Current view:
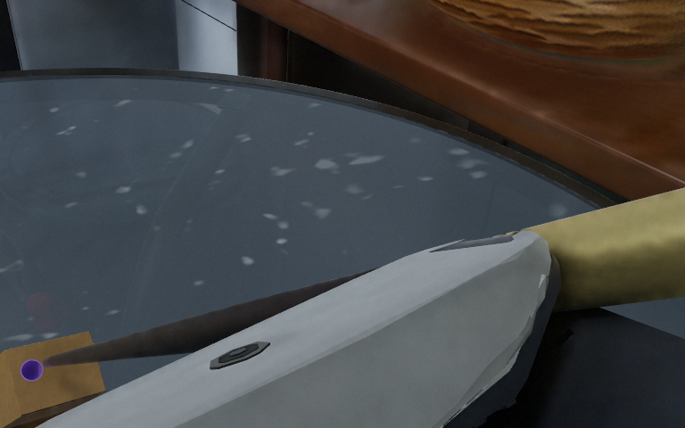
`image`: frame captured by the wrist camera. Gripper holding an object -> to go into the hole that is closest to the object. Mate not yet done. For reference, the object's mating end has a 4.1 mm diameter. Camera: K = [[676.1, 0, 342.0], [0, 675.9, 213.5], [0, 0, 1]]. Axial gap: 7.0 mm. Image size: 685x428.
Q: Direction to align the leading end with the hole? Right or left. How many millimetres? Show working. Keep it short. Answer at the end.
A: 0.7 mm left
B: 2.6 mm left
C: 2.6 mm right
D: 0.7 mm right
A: Leading end at (47, 362), hole at (31, 370)
Gap along the axis ≈ 7.0 mm
Pushed straight in, it lands at (40, 367)
Its miss has a component of 7.8 px right
Scale that way ≈ 2.99 px/mm
Offset = 7.8 / 2.99 = 2.6 mm
So: B
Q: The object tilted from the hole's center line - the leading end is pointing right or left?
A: right
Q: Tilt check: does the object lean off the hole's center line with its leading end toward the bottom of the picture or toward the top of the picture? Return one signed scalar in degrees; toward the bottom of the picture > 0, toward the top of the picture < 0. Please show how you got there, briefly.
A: Leading end at (47, 362)
50 mm back along its center line: (91, 353)
If it were straight, that would be at (105, 318)
The difference has a component of 36.0 px toward the bottom of the picture
At about 3.35 px/mm, that's 36.0 / 3.35 = 10.7 mm
Its tail end leans asin(10.7 / 50) = 12° that way, so its leading end points toward the top of the picture
So: -12
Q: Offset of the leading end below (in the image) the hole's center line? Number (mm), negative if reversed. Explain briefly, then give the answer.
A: Leading end at (47, 362), hole at (31, 370)
Gap along the axis ≈ 7.0 mm
Pushed straight in, it lands at (40, 367)
Its miss has a component of 4.8 px toward the top of the picture
Scale that way ≈ 2.88 px/mm
Offset = 4.8 / 2.88 = 1.7 mm
So: -1.7
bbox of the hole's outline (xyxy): [21, 360, 41, 379]
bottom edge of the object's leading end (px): (46, 367)
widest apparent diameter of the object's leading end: 12 px
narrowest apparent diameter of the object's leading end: 10 px
